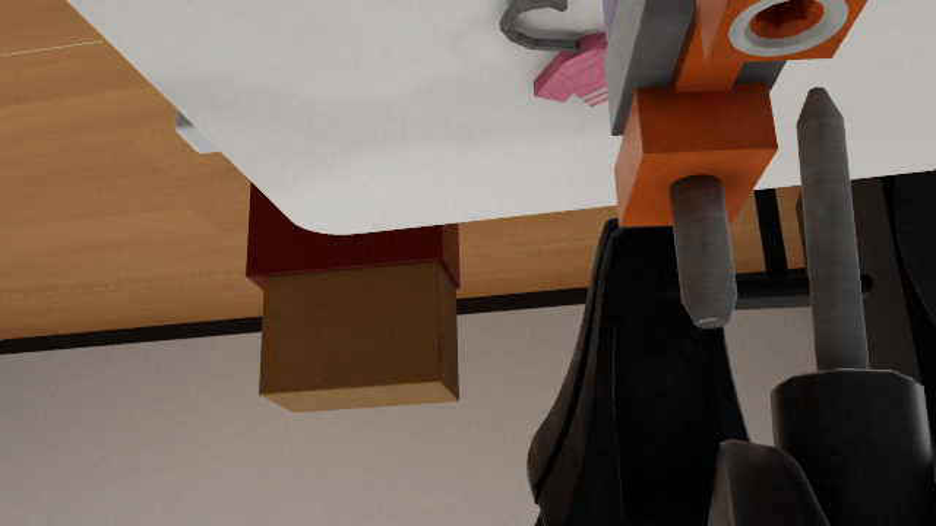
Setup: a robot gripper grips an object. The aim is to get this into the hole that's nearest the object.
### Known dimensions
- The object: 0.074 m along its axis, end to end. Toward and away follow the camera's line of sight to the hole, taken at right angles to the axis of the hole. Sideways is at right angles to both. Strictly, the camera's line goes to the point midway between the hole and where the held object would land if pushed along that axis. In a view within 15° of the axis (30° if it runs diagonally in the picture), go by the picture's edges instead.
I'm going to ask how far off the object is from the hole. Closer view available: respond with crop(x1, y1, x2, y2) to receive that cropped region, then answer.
crop(516, 0, 936, 420)
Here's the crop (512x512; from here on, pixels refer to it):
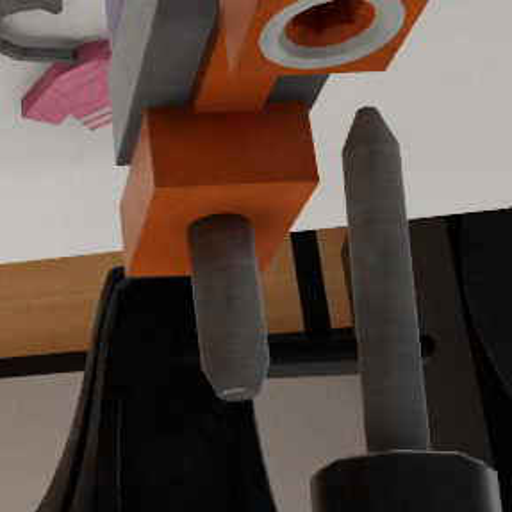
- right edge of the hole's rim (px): [380, 17]
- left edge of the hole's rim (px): [282, 42]
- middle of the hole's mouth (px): [330, 30]
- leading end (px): [366, 109]
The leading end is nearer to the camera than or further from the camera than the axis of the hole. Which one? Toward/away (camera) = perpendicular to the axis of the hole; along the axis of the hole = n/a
further
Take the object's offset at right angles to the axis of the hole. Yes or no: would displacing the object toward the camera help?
Yes
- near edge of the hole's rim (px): [325, 4]
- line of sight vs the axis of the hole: 58 degrees
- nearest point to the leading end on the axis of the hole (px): [339, 80]
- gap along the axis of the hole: 6.3 mm
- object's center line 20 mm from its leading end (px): [382, 277]
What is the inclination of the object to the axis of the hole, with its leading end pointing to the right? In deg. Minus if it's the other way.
+4
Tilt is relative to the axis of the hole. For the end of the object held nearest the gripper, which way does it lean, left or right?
left
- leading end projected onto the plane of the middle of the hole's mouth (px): [357, 60]
